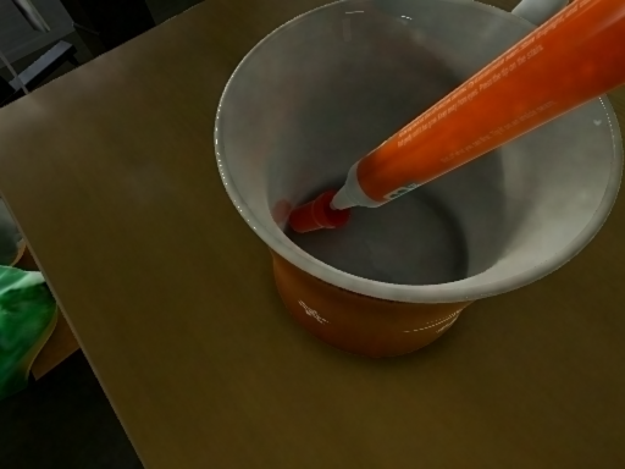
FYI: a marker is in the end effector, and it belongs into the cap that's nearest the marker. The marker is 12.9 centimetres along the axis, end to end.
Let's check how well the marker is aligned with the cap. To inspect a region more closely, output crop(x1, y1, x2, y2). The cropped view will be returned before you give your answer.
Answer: crop(250, 150, 380, 280)
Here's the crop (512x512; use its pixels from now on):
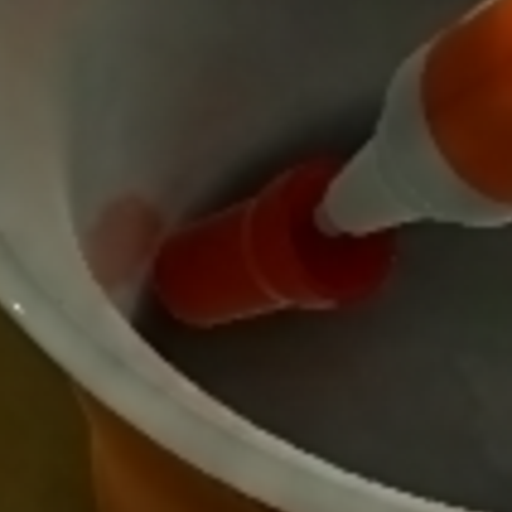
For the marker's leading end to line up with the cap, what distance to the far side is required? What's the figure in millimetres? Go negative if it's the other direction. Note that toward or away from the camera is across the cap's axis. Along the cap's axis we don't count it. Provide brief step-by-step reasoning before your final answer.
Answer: Leading end at x=326, y=220, cap at x=338, y=230
Gap along the axis ≈ 1.0 mm
Pushed straight in, it lands at x=320, y=222
Its miss has a component of 14.7 px to the near side
Scale that way ≈ 7.47 px/mm
Offset = 14.7 / 7.47 = 2.0 mm
Final answer: +2.0
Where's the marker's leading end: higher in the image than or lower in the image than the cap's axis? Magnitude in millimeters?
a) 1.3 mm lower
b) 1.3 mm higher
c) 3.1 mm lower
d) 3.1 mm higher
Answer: b
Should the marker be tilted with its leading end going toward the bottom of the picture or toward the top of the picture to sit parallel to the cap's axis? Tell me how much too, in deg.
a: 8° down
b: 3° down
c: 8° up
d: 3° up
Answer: c
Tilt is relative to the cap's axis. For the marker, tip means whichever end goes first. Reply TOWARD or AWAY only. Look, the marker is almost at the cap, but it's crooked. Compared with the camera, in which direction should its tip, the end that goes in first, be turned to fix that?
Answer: TOWARD
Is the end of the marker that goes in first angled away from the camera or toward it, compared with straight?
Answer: away
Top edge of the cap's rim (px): x=319, y=170
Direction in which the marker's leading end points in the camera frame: [-0.43, 0.23, 0.87]
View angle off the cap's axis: 41°
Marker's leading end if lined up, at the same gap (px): x=344, y=228
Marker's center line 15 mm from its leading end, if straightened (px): x=426, y=188
